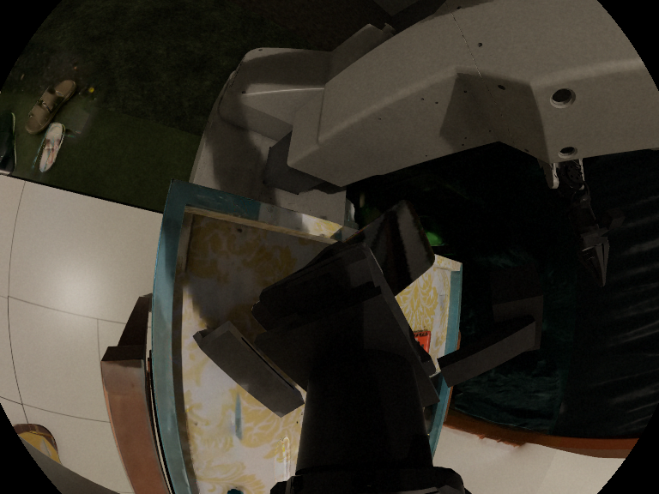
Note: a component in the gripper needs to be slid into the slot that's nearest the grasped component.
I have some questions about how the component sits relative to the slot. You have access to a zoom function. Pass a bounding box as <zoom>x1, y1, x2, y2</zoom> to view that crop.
<zoom>160, 140, 500, 480</zoom>
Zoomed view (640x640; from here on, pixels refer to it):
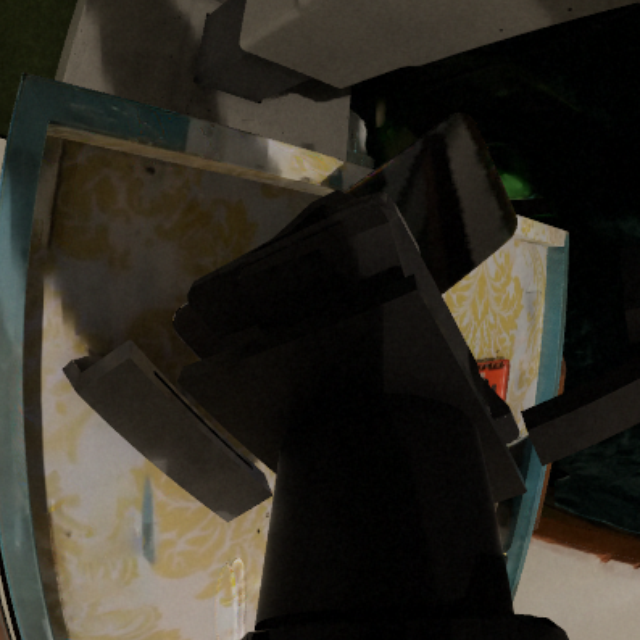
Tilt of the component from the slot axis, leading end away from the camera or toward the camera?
away
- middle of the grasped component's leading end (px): (214, 375)
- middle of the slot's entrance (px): (206, 425)
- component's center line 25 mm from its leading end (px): (258, 345)
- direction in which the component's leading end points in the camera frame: [-0.81, 0.57, -0.10]
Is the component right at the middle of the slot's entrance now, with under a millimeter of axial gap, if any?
no
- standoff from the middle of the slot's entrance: 16.8 mm
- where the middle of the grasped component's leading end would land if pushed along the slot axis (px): (185, 394)
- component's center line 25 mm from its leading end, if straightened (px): (259, 344)
